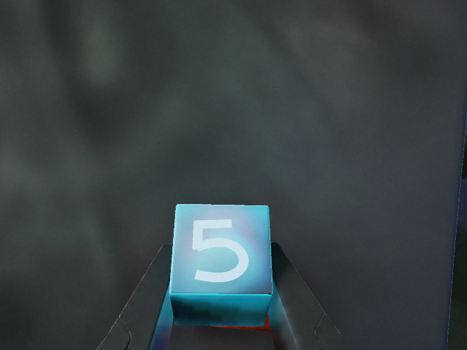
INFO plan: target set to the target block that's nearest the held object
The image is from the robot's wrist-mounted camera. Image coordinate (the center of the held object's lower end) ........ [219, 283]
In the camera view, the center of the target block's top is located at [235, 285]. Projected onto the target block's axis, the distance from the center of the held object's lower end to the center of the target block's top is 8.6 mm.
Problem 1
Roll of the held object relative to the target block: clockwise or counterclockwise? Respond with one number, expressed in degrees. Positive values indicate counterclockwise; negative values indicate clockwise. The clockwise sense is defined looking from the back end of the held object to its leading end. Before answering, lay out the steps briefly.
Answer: Across its leading end, its midline runs from [177, 282] to [262, 284]
Matched to the target block, that would run from [177, 279] to [262, 287]
So it's rolled about 5° counterclockwise
So: 5

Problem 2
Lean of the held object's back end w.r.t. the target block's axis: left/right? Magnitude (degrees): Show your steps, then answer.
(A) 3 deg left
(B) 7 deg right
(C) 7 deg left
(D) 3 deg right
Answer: Leading end at [219, 283]
20 mm back along its center line: [221, 260]
If it were straight, that would be at [224, 279]
The difference has a component of 2.9 px left
At about 3.15 px/mm, that's 2.9 / 3.15 = 0.9 mm
Its back end leans asin(0.9 / 20) = 3° that way, so its leading end points right
So: A

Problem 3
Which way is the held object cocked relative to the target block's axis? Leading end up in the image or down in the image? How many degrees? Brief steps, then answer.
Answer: Leading end at [219, 283]
20 mm back along its center line: [221, 260]
If it were straight, that would be at [224, 279]
The difference has a component of 19.2 px up in the image
At about 3.23 px/mm, that's 19.2 / 3.23 = 5.9 mm
Its back end leans asin(5.9 / 20) = 17° that way, so its leading end points down in the image
So: 17 deg down

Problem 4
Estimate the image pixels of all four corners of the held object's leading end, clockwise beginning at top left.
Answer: [180, 243], [260, 245], [263, 327], [174, 326]

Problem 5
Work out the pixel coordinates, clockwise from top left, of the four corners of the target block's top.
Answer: [199, 240], [278, 249], [272, 333], [189, 324]

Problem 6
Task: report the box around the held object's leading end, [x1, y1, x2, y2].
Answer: [174, 243, 263, 327]

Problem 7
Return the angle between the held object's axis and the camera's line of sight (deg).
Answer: 21

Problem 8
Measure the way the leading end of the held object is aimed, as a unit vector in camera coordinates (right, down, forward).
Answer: [-0.05, 0.59, 0.81]

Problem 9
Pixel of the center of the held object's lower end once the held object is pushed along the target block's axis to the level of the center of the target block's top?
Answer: [218, 285]
